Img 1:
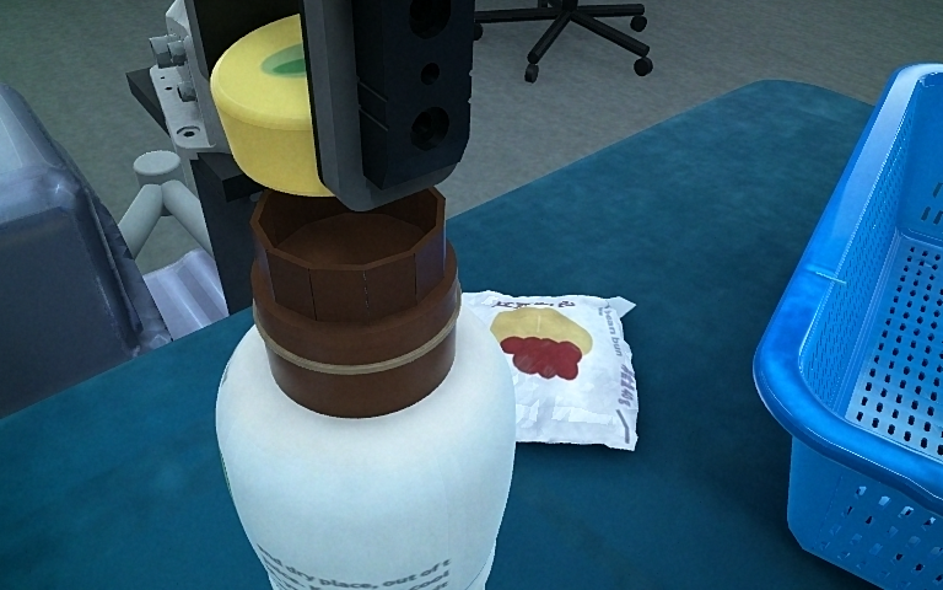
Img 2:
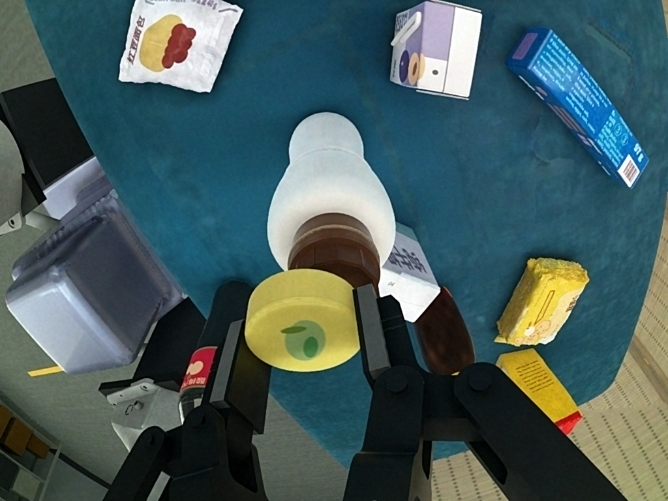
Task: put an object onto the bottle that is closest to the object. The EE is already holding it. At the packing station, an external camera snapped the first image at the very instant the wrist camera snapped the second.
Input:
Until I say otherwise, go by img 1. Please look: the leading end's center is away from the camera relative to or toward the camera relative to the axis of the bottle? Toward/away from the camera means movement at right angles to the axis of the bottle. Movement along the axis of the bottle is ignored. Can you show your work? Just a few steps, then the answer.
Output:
Img 1: leading end at (345, 132), bottle at (350, 210)
Img 2: leading end at (304, 308), bottle at (335, 296)
Let g be the gap along the axis, d the offset away from img 1's camera, and s the offset to the right in img 1
s ≈ 0.5 mm
In img 1 it looks 14.0 mm out along the axis: 0.83 g + 0.56 d = 14.0
In img 2 it looks -11.5 mm across the axis (right is positive): -0.98 d + 0.2 s = -11.5
Solving: g = 8.9 mm, d = 11.8 mm
Answer: away
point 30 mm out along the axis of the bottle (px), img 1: (333, 45)
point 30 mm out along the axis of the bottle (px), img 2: (339, 356)
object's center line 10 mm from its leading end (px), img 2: (304, 330)
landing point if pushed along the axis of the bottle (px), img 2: (305, 292)
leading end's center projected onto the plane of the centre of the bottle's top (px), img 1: (349, 174)

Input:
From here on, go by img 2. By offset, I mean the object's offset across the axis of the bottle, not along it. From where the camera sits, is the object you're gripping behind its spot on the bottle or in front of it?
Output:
In front

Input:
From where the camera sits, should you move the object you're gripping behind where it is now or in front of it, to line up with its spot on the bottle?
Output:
Behind
